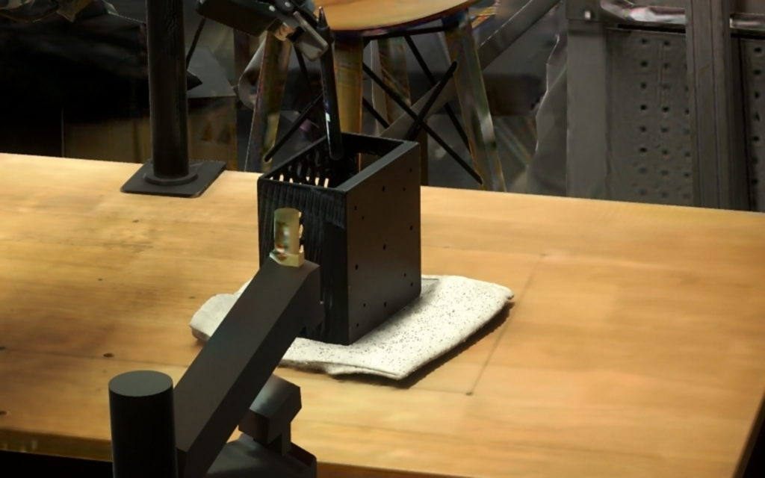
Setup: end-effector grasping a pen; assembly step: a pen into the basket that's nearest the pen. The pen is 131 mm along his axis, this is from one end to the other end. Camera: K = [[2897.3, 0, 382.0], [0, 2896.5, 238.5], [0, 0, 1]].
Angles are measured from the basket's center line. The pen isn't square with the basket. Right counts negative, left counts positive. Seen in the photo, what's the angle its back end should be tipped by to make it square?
-4°
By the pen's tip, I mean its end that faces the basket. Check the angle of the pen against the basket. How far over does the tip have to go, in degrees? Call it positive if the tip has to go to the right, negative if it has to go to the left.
-4°
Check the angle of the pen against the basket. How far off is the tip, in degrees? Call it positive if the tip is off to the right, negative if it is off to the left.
+4°
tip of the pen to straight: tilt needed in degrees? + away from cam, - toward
-8°
